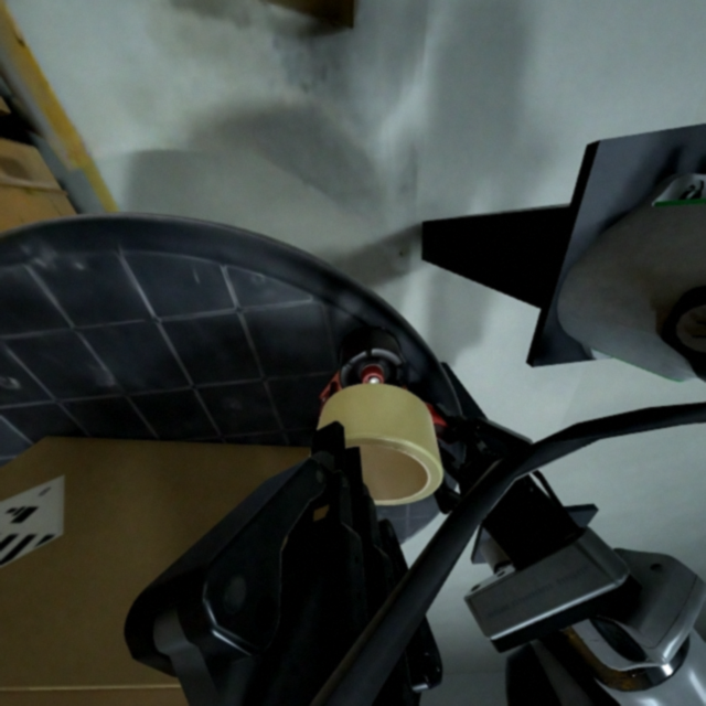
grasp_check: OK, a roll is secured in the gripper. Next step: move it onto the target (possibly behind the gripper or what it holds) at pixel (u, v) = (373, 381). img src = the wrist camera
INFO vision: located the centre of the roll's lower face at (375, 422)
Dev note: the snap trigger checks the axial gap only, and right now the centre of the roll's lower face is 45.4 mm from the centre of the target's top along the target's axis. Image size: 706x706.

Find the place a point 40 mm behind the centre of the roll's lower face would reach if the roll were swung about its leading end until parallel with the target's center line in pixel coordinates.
(381, 461)
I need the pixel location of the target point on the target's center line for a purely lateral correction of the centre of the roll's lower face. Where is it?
(378, 412)
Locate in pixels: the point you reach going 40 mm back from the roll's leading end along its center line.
(373, 465)
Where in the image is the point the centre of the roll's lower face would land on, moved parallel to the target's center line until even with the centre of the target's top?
(370, 390)
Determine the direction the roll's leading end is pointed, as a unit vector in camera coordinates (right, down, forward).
[0.11, -0.57, 0.81]
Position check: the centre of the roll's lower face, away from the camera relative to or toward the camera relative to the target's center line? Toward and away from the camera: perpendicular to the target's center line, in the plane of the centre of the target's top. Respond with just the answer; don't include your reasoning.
away
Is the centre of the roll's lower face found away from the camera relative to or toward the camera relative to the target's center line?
away
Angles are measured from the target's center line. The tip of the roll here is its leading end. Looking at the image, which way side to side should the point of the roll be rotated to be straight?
Left
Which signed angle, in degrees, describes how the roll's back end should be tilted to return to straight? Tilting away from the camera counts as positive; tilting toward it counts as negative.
-5.1°
